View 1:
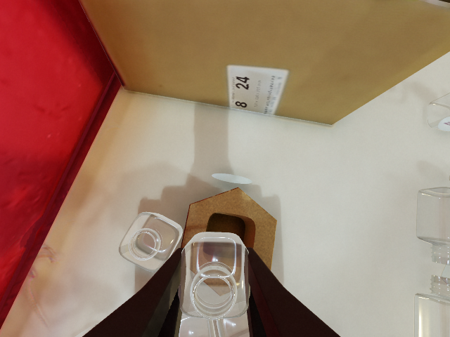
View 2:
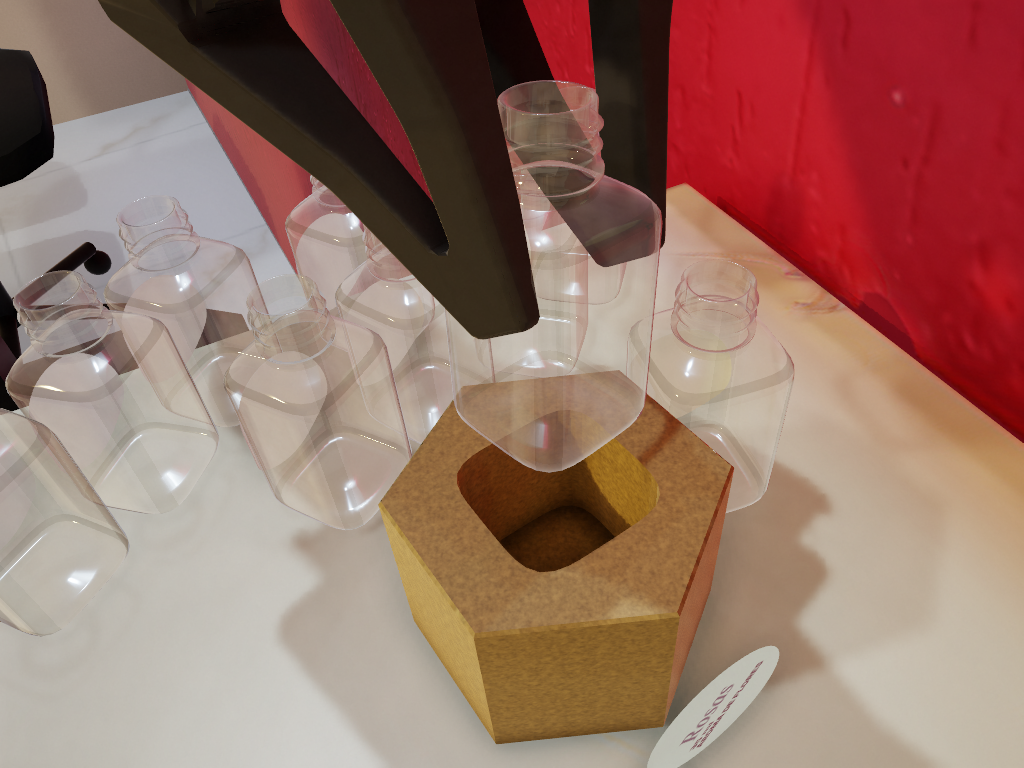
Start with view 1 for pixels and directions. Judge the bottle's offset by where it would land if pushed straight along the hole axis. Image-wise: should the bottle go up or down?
Up
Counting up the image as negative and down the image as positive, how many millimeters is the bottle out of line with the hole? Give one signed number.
+9.7 mm
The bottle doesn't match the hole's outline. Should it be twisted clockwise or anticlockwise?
clockwise
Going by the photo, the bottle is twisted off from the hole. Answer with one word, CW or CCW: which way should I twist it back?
CW
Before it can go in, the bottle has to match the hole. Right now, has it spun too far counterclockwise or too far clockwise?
counterclockwise
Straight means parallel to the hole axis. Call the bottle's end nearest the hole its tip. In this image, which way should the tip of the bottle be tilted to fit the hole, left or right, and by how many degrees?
Left, 6 degrees
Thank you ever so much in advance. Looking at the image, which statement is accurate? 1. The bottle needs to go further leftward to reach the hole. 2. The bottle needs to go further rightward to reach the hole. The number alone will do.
2
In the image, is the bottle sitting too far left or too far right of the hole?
Left
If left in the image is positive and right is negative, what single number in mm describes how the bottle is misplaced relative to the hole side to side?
+8.6 mm
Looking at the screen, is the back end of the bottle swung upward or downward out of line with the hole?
downward
